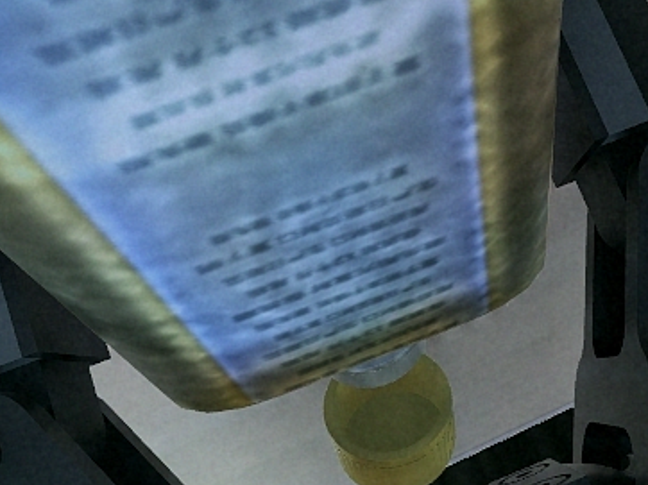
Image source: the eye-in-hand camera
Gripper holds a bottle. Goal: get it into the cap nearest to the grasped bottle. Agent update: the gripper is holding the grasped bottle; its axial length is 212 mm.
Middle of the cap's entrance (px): (387, 400)
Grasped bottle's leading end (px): (369, 331)
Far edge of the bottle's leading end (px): (356, 280)
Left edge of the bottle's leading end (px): (311, 347)
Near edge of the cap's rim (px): (398, 450)
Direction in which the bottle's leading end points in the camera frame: [0.11, 0.51, 0.85]
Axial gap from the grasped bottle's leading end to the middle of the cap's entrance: 0.0244 m
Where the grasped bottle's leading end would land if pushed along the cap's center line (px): (383, 391)
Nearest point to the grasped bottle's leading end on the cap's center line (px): (373, 341)
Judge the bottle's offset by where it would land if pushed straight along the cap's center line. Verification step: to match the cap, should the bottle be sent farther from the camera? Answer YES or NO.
NO
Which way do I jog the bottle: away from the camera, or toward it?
toward
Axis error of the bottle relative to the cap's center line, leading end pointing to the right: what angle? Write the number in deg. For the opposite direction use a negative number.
3
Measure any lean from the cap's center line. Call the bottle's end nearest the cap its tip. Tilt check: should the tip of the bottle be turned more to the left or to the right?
left
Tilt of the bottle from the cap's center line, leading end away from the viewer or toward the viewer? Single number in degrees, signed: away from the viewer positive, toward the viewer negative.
12
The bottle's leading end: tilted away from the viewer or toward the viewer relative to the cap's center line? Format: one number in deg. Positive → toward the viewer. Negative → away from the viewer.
-12
